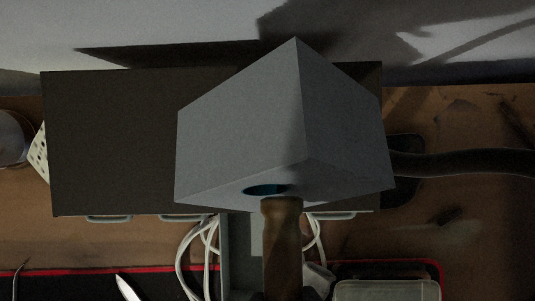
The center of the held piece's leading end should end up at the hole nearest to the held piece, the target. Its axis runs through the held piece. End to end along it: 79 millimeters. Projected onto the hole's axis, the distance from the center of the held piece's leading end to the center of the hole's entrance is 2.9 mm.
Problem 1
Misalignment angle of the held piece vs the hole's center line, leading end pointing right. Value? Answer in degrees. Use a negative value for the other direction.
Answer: 1
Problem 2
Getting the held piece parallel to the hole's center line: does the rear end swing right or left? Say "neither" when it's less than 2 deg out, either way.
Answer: neither
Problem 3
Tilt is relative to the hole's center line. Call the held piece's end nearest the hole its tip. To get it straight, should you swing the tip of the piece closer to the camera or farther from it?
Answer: farther
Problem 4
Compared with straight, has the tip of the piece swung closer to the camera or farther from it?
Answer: closer
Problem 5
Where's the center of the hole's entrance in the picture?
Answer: (265, 190)
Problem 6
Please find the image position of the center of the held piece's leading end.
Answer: (281, 196)
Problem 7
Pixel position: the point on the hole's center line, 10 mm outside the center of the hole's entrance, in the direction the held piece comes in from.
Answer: (267, 219)
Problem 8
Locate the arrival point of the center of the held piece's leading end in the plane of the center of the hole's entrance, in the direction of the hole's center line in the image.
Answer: (280, 187)
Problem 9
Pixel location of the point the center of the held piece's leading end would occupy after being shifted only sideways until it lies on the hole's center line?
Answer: (266, 198)
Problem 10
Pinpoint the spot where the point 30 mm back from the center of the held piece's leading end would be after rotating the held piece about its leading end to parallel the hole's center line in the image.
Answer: (288, 292)
